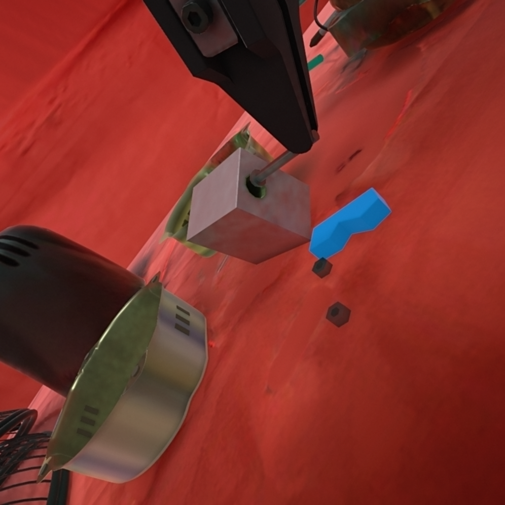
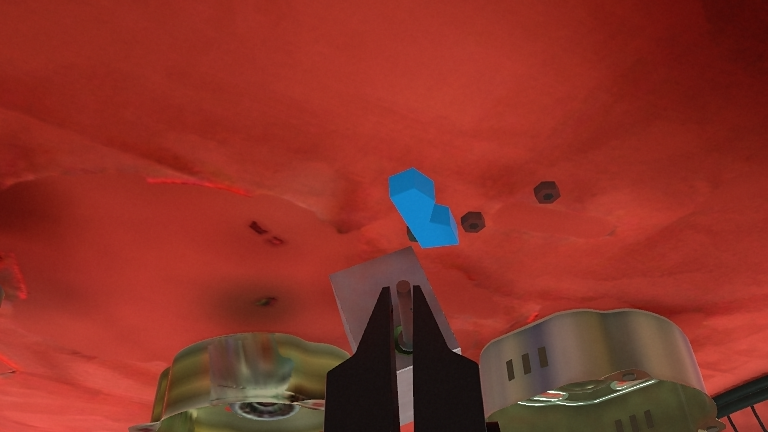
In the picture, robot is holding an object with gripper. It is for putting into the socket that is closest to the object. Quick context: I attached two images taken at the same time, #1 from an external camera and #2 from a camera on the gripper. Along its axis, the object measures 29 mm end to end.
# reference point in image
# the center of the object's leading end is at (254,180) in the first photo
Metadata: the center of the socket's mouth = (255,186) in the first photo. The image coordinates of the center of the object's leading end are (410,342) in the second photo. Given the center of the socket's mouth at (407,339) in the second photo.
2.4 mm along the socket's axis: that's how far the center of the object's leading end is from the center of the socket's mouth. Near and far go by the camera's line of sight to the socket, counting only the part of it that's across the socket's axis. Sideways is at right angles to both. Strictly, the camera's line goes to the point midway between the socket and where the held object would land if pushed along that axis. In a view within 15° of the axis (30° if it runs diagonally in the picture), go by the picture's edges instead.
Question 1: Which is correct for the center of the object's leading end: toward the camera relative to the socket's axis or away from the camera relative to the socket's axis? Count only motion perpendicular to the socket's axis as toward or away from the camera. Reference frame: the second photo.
Toward
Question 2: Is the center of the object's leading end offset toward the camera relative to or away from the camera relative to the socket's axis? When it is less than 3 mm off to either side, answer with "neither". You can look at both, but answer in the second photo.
neither
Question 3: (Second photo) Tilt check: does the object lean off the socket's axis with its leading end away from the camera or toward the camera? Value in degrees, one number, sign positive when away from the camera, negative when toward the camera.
+1
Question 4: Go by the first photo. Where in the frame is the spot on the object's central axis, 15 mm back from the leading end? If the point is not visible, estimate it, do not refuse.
(283,159)
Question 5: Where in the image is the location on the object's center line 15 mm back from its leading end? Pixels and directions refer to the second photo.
(406,314)
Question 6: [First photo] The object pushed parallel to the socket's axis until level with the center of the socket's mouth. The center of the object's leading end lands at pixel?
(250,183)
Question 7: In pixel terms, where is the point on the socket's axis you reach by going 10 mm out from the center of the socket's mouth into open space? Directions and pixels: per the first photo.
(274,173)
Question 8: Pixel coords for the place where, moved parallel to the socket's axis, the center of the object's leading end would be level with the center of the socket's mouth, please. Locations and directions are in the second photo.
(410,346)
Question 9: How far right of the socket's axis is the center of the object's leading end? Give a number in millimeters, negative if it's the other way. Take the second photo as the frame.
+0.5
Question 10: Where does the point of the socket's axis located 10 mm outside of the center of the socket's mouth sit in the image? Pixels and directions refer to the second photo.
(404,320)
